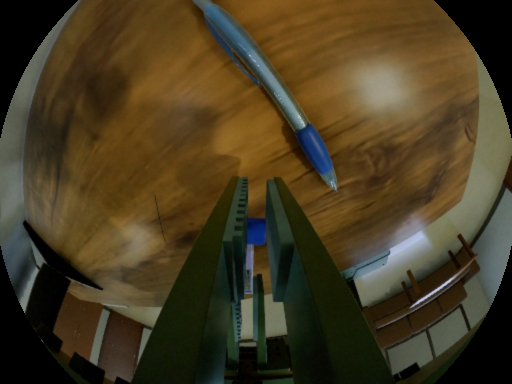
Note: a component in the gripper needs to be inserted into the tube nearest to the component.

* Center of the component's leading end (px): (255, 242)
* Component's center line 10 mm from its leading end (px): (255, 225)
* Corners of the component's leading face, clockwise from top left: (246, 240), (264, 240), (265, 245), (245, 244)
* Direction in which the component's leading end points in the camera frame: [-0.02, 0.93, 0.36]
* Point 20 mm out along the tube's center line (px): (242, 223)
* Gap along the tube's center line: 10.4 mm
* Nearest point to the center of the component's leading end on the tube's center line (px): (243, 235)
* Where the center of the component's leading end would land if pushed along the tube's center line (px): (255, 253)
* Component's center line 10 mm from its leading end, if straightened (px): (255, 229)
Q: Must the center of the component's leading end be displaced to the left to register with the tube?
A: Yes
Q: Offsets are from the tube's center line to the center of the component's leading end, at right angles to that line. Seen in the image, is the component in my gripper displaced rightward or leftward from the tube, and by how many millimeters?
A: Rightward, 6.0 mm
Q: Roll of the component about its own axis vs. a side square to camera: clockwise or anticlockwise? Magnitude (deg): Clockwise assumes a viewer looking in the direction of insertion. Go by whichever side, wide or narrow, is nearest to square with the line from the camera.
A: 1 degree clockwise
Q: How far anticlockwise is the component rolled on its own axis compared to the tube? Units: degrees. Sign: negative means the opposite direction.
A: -3
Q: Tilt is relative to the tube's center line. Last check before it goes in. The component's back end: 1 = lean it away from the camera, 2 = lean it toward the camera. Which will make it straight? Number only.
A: 2
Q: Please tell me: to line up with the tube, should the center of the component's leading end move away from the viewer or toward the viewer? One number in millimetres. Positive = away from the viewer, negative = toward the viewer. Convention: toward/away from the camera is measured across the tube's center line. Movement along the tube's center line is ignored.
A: 4.4
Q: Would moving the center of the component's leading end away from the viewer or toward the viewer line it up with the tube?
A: Away
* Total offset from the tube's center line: 7.5 mm
